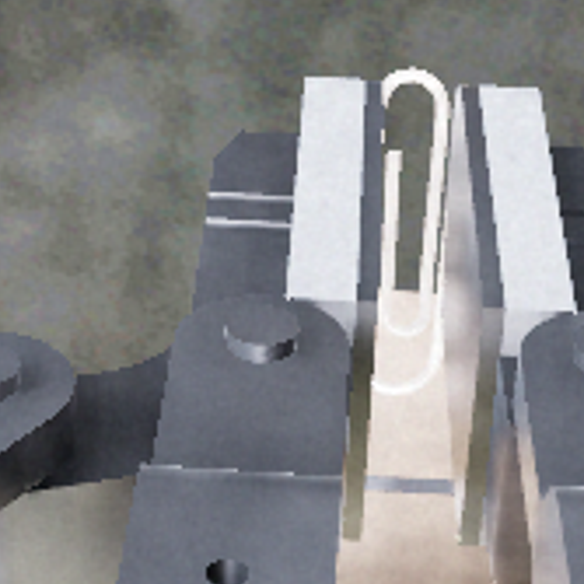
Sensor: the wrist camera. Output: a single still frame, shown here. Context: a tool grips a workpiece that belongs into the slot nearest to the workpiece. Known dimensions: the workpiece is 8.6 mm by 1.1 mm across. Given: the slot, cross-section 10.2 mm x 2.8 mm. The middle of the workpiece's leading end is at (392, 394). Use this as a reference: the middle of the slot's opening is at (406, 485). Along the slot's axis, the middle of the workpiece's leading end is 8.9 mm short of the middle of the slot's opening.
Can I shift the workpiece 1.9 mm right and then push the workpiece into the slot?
No. Tilt the workpiece's back end 12° toward the camera, pivoting on its leading end. Then make that move, and push it straight in.
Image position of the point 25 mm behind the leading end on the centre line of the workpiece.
(417, 117)
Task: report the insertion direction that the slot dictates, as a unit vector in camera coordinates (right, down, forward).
[-0.06, 0.91, 0.41]
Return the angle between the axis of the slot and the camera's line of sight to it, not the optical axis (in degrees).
64°
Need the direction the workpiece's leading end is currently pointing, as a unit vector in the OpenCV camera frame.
[-0.08, 0.97, 0.22]
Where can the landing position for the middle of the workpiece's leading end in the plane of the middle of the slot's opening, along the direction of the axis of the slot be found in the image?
(385, 483)
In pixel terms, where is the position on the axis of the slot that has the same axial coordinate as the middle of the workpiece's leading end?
(413, 396)
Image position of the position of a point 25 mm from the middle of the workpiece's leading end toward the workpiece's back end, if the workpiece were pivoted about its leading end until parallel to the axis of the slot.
(412, 128)
